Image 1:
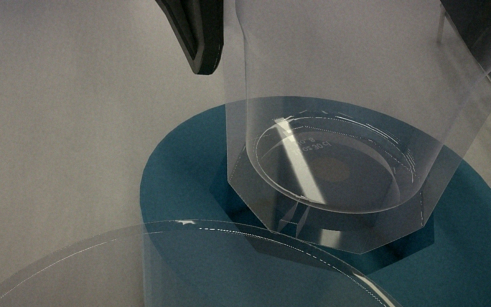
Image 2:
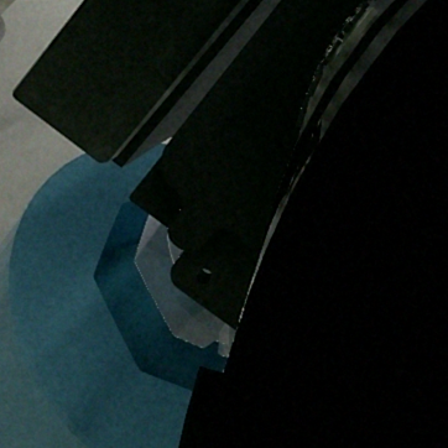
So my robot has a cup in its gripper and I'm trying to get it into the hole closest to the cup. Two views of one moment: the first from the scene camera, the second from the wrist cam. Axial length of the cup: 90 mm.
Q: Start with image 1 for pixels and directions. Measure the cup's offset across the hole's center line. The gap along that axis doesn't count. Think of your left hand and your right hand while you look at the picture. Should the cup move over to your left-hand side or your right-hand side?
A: It should move over to the left-hand side.
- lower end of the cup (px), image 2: (224, 267)
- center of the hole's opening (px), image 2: (207, 282)

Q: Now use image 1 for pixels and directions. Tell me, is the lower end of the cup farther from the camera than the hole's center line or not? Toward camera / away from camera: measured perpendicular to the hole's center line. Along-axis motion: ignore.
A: no

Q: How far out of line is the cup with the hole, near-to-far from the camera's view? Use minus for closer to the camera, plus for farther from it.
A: -4.0 mm
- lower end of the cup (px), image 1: (327, 180)
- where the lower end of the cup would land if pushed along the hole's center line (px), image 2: (214, 277)
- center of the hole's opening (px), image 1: (323, 186)
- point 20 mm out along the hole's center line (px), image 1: (334, 139)

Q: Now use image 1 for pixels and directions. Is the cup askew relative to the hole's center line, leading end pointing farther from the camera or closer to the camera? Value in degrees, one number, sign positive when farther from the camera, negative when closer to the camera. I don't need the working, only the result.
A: -1
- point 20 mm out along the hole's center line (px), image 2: (241, 249)
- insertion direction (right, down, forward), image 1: [-0.09, 0.80, 0.59]
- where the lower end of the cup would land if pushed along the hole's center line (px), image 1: (324, 194)
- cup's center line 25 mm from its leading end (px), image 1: (343, 115)

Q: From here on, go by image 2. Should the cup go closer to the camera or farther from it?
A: Closer
